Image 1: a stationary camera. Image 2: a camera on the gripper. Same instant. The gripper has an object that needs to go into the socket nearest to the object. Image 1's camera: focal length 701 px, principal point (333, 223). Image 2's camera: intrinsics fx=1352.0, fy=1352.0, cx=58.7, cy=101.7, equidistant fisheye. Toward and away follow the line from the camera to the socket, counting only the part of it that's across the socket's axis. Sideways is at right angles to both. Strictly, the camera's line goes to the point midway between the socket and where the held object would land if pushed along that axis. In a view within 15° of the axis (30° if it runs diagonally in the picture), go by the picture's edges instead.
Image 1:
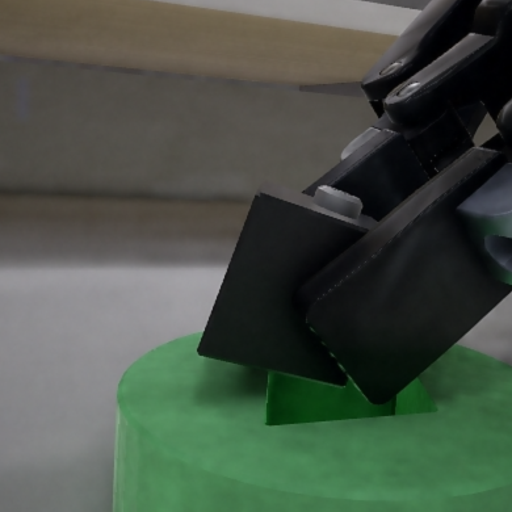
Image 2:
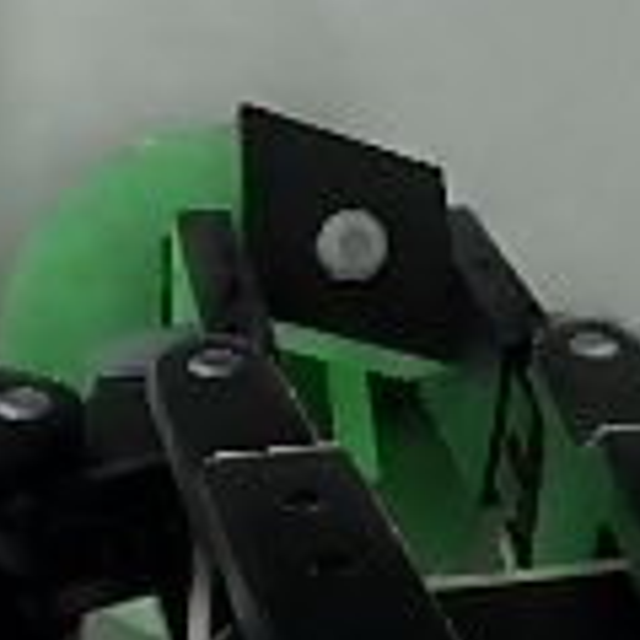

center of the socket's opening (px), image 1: (343, 382)
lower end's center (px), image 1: (270, 345)
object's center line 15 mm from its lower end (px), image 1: (302, 262)
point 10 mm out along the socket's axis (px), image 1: (348, 323)
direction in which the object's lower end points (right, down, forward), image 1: [-0.36, 0.93, 0.10]
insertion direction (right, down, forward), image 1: [-0.08, 0.99, 0.14]
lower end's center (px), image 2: (312, 264)
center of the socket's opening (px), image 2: (268, 356)
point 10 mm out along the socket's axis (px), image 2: (285, 328)
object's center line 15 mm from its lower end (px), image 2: (335, 246)
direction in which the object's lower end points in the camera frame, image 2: [0.00, 0.26, 0.97]
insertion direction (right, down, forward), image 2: [-0.08, 0.52, 0.85]
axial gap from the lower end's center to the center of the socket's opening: 4.9 mm
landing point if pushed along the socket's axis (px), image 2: (303, 279)
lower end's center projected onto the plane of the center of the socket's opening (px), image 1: (268, 373)
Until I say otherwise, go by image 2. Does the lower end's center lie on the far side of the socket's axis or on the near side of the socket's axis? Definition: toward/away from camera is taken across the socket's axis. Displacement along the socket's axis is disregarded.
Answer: far side
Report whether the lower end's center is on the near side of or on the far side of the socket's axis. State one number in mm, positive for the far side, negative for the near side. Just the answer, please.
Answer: +12.5
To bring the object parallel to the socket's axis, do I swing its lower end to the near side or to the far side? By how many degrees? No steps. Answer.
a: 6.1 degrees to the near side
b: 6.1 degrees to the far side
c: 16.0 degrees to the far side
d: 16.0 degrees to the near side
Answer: d
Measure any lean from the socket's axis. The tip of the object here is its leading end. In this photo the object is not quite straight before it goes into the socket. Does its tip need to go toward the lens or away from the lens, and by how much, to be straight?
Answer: Toward the lens, 16.0°
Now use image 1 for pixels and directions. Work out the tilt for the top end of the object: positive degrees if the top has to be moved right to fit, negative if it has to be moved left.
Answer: -16.7°
